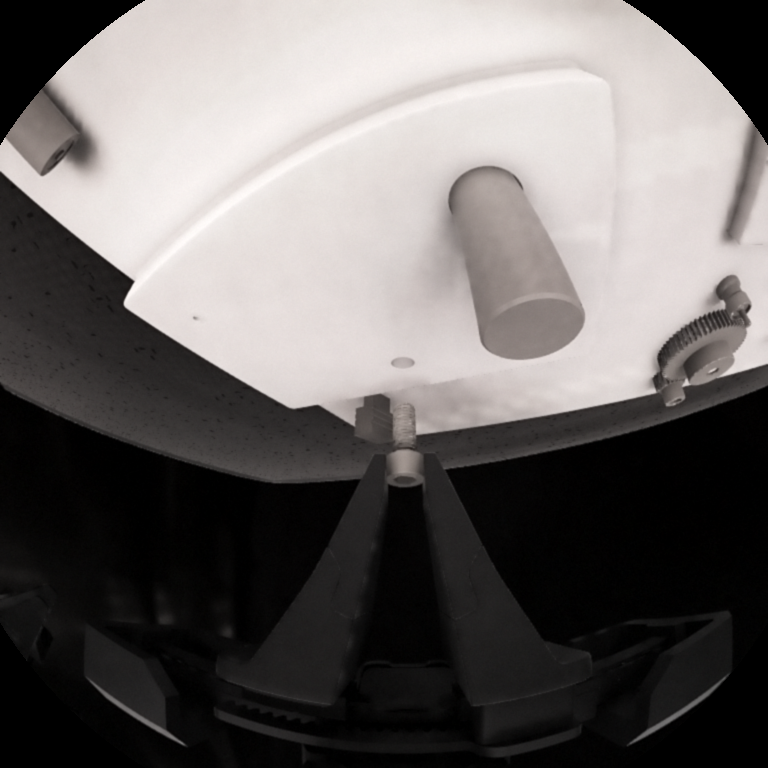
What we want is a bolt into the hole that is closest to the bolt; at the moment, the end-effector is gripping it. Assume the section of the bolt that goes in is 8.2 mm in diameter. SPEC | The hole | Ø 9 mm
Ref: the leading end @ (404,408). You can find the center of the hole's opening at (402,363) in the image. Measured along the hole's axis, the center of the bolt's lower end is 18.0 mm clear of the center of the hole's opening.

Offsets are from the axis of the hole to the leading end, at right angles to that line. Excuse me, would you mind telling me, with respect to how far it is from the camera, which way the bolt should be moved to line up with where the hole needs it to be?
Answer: Nearer the camera
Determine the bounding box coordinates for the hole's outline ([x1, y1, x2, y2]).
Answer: [391, 357, 414, 369]
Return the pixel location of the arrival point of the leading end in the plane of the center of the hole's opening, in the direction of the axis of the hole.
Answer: (403,366)
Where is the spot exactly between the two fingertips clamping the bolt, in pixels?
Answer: (408,456)
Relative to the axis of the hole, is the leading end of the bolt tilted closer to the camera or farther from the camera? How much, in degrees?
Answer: 13° farther
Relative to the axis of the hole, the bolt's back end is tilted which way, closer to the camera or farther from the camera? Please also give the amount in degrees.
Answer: 13° closer
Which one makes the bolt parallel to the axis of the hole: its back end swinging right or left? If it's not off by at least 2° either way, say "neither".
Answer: neither
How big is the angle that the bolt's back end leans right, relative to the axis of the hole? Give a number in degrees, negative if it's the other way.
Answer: 0
